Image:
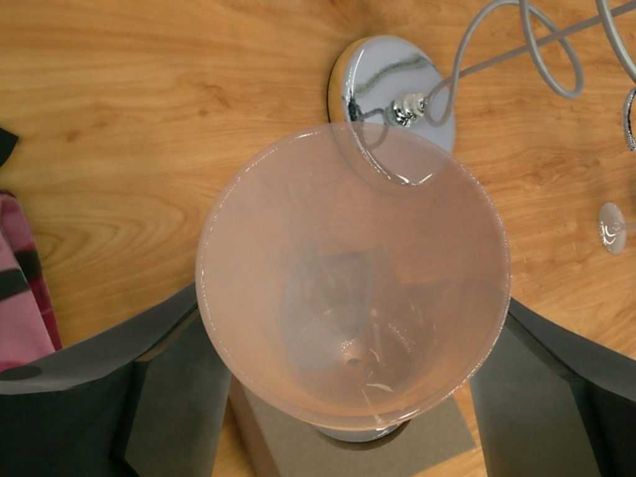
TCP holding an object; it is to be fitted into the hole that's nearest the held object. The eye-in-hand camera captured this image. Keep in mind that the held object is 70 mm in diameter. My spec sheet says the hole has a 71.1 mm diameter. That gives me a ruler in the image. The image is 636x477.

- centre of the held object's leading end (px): [354, 370]
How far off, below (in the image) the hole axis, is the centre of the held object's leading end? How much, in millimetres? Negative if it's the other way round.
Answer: -13.6
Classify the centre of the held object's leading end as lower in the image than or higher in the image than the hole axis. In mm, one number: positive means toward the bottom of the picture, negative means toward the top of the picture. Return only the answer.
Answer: -13.6
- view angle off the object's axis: 5.1°
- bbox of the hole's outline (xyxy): [295, 325, 418, 450]
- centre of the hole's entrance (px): [356, 387]
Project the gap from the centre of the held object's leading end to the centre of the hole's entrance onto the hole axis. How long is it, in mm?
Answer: Hard to tell when looking along the axis: about 8 to 42 mm. A look from the side would settle it.
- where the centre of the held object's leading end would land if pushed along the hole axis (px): [354, 363]
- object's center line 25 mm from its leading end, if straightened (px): [354, 377]
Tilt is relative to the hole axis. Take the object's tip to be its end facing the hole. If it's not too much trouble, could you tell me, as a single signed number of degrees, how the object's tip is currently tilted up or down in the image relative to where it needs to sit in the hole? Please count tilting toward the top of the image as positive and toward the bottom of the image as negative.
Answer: -13.0°
